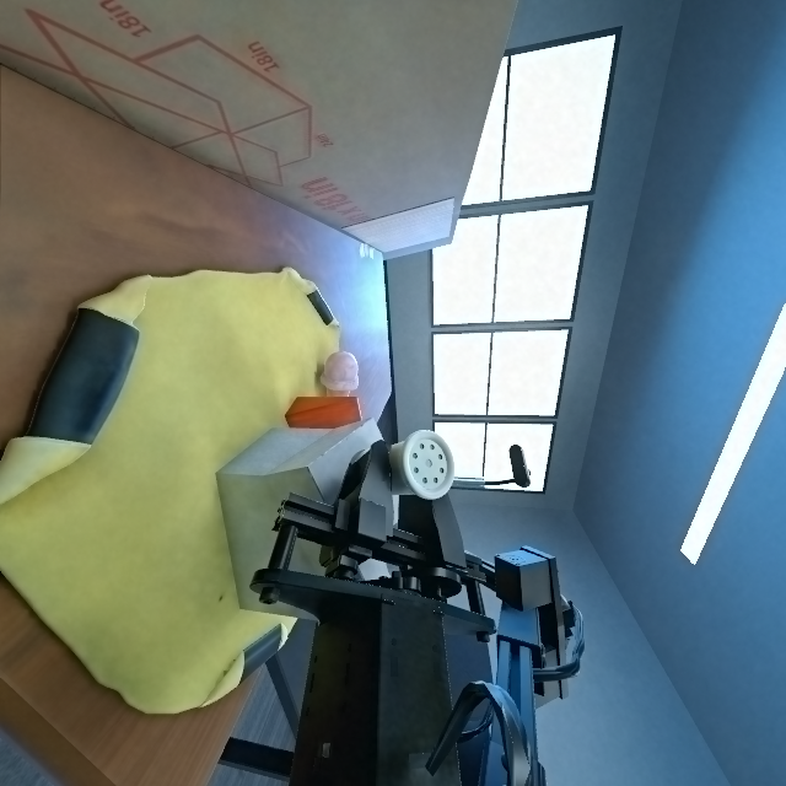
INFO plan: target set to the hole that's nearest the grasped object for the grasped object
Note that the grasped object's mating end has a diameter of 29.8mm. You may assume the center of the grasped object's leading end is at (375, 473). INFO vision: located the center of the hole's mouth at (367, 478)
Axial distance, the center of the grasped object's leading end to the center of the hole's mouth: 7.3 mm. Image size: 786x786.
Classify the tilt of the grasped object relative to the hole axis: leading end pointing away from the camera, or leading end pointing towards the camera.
Away

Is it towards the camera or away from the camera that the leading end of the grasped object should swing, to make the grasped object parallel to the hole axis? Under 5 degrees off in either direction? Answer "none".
Towards
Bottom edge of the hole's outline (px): (370, 508)
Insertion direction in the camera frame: [-0.79, 0.27, 0.55]
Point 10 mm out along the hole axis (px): (380, 476)
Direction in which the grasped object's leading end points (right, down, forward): [-0.54, 0.32, 0.78]
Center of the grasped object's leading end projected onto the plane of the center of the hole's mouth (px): (366, 474)
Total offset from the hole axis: 2.0 mm
